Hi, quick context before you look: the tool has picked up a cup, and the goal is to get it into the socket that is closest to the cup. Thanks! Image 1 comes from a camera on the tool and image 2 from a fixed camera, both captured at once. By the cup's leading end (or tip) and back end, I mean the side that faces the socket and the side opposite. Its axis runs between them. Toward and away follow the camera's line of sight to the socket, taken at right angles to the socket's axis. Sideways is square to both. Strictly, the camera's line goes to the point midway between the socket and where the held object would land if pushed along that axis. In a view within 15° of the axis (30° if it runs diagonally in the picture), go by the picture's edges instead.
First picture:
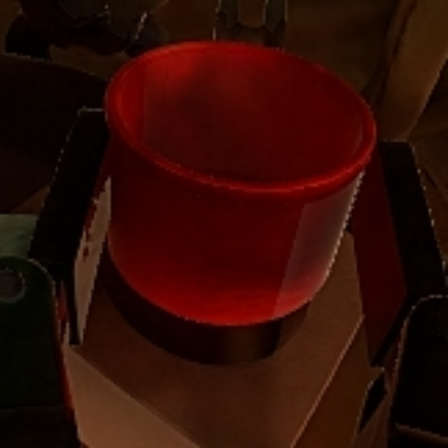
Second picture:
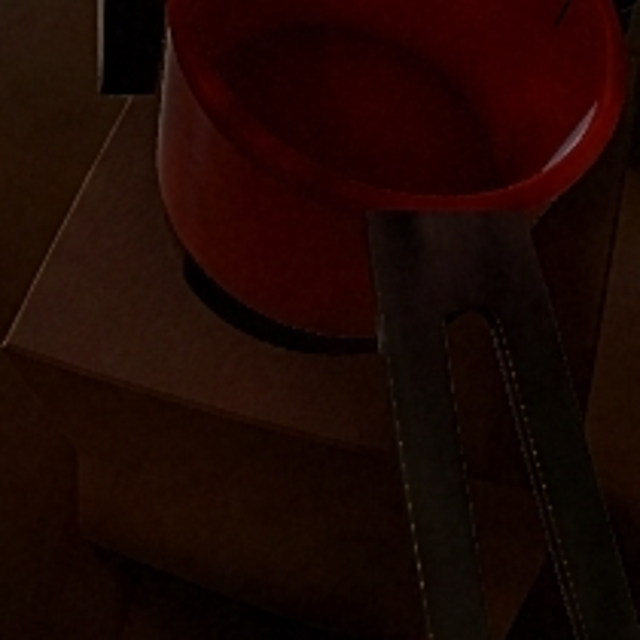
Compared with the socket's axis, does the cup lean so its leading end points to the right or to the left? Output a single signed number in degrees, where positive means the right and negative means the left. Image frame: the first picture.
16

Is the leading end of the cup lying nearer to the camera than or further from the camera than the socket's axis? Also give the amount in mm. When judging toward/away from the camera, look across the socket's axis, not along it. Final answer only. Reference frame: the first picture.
Further, 1.4 mm

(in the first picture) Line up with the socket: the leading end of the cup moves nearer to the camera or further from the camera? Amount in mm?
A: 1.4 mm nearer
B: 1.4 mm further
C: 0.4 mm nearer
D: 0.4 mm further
A

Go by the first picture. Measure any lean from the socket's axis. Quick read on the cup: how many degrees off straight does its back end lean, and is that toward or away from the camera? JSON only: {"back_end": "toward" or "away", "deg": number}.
{"back_end": "away", "deg": 3}
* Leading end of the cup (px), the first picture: [220, 239]
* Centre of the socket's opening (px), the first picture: [207, 263]
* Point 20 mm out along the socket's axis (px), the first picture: [239, 211]
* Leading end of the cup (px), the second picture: [339, 168]
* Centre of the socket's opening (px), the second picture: [341, 192]
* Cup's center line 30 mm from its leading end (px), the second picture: [397, 33]
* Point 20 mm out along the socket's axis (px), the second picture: [334, 100]
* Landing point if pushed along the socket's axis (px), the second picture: [342, 201]
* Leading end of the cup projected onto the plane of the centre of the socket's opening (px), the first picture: [208, 258]
